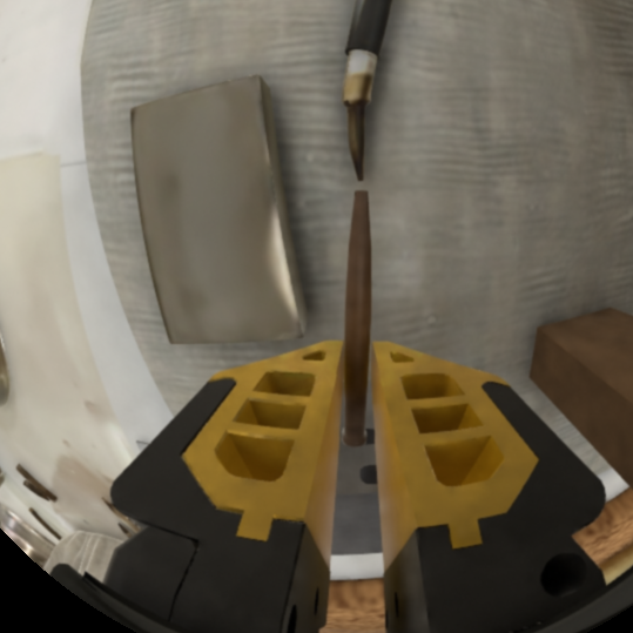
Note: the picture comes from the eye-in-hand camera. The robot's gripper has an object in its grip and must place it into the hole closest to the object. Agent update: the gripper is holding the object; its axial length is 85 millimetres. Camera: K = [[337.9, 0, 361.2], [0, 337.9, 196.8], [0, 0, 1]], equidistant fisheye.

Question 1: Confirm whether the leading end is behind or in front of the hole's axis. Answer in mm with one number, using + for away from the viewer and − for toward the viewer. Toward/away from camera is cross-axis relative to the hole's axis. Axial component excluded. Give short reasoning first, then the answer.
Leading end at (354, 439), hole at (373, 474)
Gap along the axis ≈ 20.4 mm
Pushed straight in, it lands at (353, 474)
Its miss has a component of 0.6 px toward the viewer
Scale that way ≈ 1.89 px/mm
Offset = 0.6 / 1.89 = 0.3 mm
Final answer: -0.3
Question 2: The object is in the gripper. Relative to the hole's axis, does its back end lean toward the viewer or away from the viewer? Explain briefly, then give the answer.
Leading end at (354, 439)
50 mm back along its center line: (357, 326)
If it were straight, that would be at (356, 310)
The difference has a component of 13.5 px toward the viewer
At about 1.54 px/mm, that's 13.5 / 1.54 = 8.8 mm
Its back end leans asin(8.8 / 50) = 10° that way, so its leading end points away from the viewer
Final answer: toward
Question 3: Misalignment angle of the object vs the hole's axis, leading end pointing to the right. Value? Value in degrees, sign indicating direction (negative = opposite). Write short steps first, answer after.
Leading end at (354, 439)
50 mm back along its center line: (357, 326)
If it were straight, that would be at (356, 310)
The difference has a component of 2.5 px to the right
At about 3.78 px/mm, that's 2.5 / 3.78 = 0.7 mm
Its back end leans asin(0.7 / 50) = 1° that way, so its leading end points to the left
Final answer: -1
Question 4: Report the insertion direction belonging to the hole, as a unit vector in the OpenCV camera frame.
[-0.02, 1.00, 0.07]
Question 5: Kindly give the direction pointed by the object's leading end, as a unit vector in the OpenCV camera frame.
[-0.03, 0.97, 0.24]
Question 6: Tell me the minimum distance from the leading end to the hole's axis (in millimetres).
7.4
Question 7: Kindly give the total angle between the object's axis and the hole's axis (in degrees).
10
